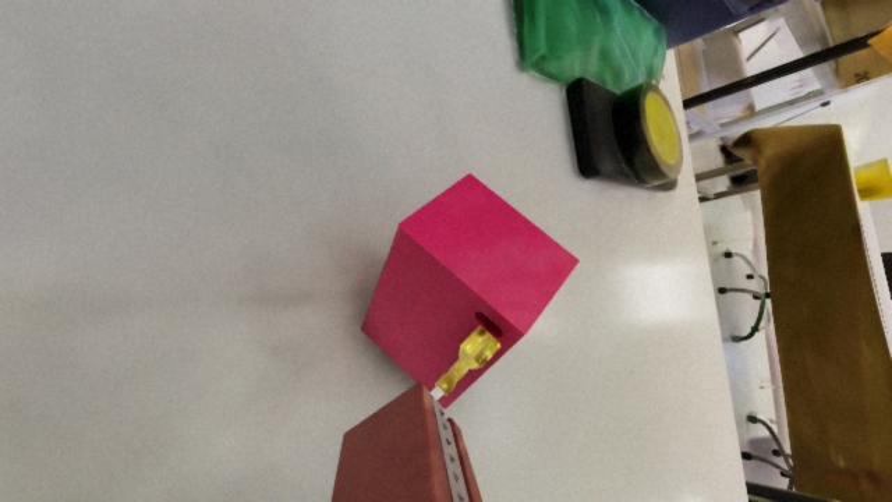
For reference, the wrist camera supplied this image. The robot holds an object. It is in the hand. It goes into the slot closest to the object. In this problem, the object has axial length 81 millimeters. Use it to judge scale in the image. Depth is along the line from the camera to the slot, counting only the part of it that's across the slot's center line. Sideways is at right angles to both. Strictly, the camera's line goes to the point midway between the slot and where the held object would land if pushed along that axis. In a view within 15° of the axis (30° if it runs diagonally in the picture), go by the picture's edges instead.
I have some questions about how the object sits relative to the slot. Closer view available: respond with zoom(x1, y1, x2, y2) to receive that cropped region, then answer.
zoom(420, 290, 570, 440)
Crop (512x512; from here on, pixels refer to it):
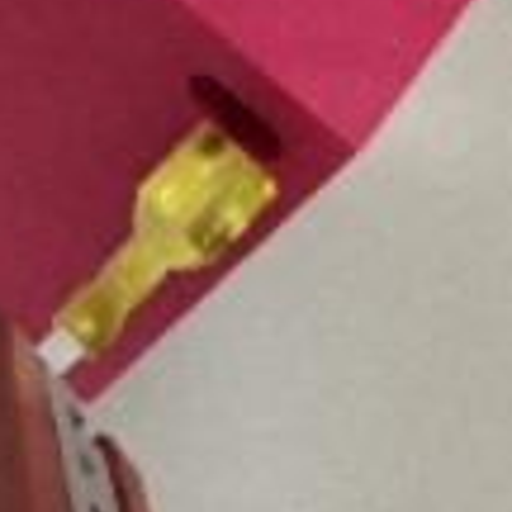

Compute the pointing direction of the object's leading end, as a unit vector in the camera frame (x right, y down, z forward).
[0.64, -0.60, 0.48]

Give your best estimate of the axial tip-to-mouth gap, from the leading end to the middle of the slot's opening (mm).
1.7

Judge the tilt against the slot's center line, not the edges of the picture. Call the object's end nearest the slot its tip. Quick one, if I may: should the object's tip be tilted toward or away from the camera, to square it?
Away

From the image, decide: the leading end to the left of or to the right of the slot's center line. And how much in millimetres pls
2.0 mm right

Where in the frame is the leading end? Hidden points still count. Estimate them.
x=243, y=151

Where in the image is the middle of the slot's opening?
x=234, y=117

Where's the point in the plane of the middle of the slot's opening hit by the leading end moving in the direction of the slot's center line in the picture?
x=255, y=136

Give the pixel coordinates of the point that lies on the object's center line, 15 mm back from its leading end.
x=110, y=308
